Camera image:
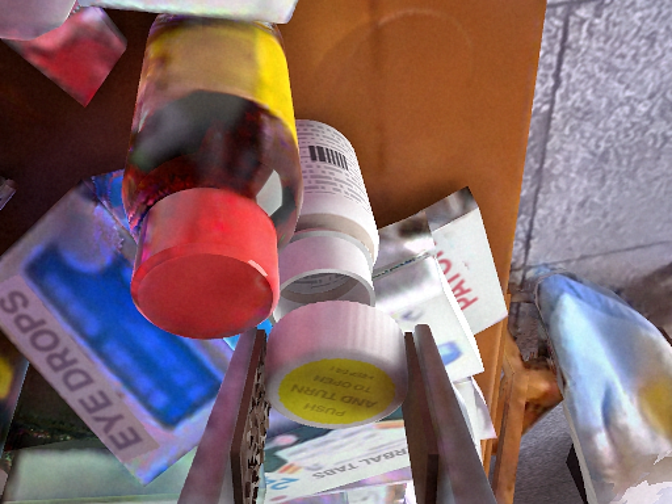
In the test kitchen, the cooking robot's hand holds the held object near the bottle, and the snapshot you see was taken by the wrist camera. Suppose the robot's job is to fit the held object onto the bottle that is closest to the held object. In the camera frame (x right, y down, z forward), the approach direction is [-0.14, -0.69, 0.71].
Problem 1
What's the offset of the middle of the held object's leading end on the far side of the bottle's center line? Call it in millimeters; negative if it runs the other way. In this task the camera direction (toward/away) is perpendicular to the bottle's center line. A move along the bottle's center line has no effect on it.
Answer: +2.6
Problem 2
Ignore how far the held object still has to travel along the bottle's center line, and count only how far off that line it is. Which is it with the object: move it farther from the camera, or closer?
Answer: Move it closer to the camera, 2.6 mm.
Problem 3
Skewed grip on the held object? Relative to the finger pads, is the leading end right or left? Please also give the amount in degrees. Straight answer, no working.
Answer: Left, 0.6 deg
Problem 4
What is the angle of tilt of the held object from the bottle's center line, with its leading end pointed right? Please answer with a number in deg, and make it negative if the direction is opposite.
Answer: +7.3
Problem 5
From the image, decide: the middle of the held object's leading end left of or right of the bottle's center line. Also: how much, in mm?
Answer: Right, 2.0 mm
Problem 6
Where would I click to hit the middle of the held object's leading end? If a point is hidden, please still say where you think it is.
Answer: [336, 346]
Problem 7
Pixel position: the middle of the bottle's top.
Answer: [322, 307]
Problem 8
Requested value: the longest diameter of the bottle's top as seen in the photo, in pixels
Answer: 110 px
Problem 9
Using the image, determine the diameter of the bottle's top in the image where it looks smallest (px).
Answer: 71 px
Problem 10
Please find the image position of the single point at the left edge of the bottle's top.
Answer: [267, 316]
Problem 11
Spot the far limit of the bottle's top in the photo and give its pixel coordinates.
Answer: [327, 340]
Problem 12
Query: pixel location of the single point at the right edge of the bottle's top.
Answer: [376, 297]
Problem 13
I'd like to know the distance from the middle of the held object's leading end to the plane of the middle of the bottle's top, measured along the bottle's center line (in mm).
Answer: 12.3 mm
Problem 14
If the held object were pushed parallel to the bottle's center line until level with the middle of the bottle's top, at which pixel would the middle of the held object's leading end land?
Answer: [330, 311]
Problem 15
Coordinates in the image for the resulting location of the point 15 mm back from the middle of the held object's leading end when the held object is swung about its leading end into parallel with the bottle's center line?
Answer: [344, 392]
